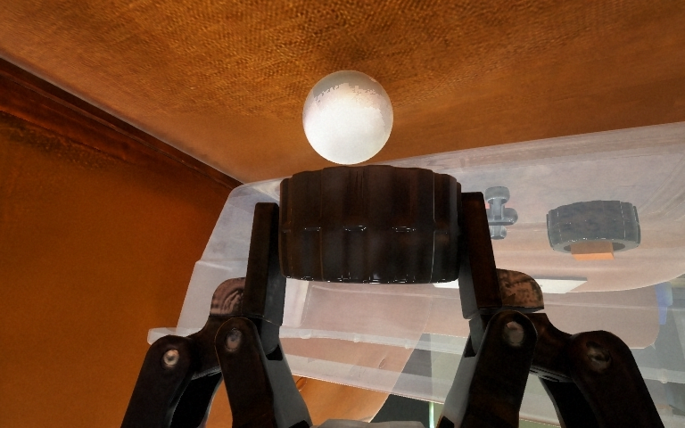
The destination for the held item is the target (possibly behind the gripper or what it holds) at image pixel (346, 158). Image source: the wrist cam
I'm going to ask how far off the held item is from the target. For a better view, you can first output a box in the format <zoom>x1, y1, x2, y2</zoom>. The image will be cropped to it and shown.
<zoom>180, 60, 440, 320</zoom>
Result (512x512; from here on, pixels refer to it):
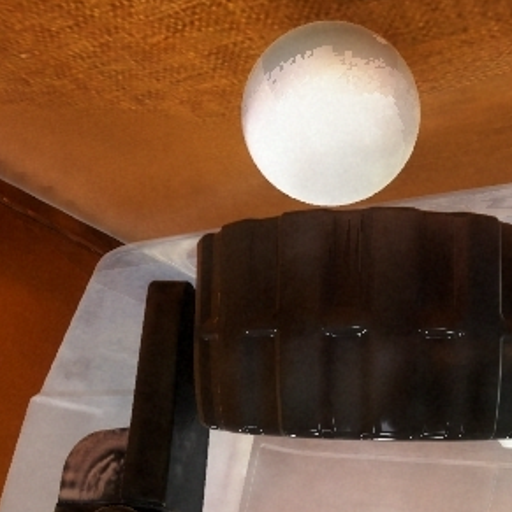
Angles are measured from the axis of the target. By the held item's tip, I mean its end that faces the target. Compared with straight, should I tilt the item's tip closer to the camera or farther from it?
Farther from the camera.
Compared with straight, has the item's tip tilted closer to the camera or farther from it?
Closer to the camera.
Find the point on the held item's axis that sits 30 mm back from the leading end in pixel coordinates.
(370, 420)
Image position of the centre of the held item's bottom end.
(371, 249)
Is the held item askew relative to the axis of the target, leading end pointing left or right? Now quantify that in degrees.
left, 1°
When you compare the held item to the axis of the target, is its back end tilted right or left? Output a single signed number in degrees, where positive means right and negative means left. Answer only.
1
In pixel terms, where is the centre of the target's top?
(327, 195)
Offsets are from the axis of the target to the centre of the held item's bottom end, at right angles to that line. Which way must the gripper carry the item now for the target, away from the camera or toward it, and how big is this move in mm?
Away from the camera, 9 mm.
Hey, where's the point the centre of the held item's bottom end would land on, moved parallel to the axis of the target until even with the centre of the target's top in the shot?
(373, 173)
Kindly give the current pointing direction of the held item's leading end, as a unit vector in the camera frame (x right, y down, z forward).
[0.02, -0.99, 0.13]
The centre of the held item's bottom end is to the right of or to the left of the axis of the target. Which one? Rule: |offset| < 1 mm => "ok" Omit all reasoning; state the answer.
right
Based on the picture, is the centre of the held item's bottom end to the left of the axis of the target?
no
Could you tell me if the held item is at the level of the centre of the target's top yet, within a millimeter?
no
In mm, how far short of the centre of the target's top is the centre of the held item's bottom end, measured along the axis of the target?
15 mm
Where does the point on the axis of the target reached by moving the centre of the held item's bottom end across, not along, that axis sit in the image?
(324, 266)
